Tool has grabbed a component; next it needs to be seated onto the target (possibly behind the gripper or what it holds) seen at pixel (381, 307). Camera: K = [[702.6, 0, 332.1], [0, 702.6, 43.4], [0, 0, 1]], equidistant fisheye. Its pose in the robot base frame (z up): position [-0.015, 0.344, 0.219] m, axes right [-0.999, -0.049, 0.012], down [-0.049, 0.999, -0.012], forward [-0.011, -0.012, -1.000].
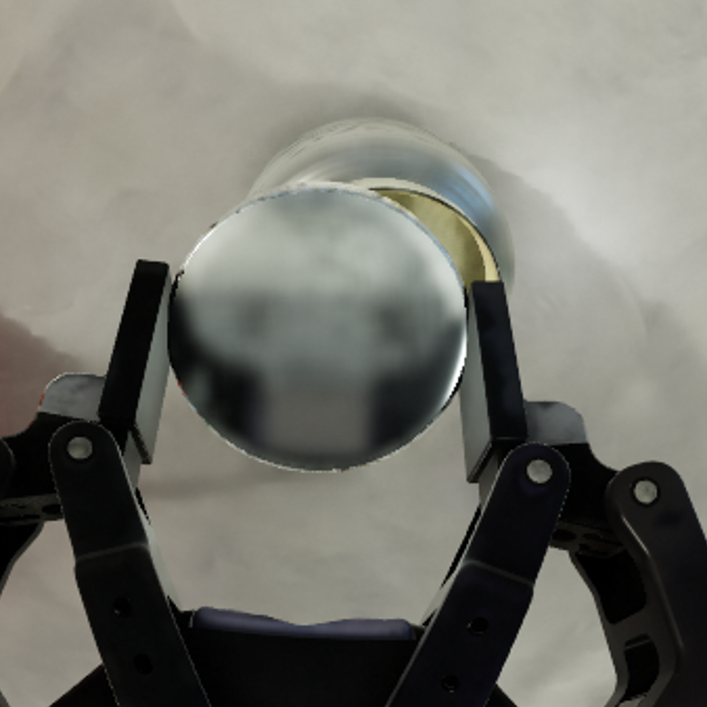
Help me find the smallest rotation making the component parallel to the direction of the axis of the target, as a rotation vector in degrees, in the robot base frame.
[-7, -1, 0]
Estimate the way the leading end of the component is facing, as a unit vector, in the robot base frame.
[-0.01, 0.12, -0.99]
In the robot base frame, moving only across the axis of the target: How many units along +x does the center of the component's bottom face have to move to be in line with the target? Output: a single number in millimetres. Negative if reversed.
-14.6
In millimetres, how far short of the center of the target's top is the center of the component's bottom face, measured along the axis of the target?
11.2 mm
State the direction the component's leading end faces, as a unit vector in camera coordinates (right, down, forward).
[-0.01, 0.13, 0.99]
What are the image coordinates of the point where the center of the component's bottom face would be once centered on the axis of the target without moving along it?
(385, 324)
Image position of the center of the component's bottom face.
(319, 322)
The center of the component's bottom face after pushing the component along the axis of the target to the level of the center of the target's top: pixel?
(319, 305)
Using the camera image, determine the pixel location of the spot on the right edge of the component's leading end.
(462, 305)
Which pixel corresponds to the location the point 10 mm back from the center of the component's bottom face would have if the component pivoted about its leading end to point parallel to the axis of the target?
(318, 340)
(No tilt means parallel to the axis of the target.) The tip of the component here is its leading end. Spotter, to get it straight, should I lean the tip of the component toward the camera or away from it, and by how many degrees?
Toward the camera, 6.8°
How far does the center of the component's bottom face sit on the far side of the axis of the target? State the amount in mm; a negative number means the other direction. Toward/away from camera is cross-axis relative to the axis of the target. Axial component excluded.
-2.1
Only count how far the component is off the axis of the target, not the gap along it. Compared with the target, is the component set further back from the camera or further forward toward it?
Further forward
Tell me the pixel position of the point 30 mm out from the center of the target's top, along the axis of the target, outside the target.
(393, 359)
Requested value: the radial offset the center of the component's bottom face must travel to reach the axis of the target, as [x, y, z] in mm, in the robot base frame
[-14.6, -0.1, 0.0]
